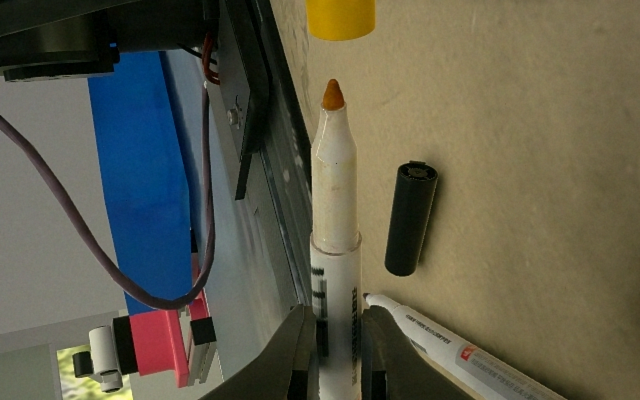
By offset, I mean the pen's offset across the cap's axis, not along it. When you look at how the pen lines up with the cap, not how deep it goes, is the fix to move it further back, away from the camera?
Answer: Yes
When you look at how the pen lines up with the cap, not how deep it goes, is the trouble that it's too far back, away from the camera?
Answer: No
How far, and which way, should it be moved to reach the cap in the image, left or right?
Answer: 2.0 mm right
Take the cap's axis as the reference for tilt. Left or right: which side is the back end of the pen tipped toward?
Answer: Left
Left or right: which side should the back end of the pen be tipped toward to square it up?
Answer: Right
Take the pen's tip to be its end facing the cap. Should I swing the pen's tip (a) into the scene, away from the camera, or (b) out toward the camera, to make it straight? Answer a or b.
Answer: a
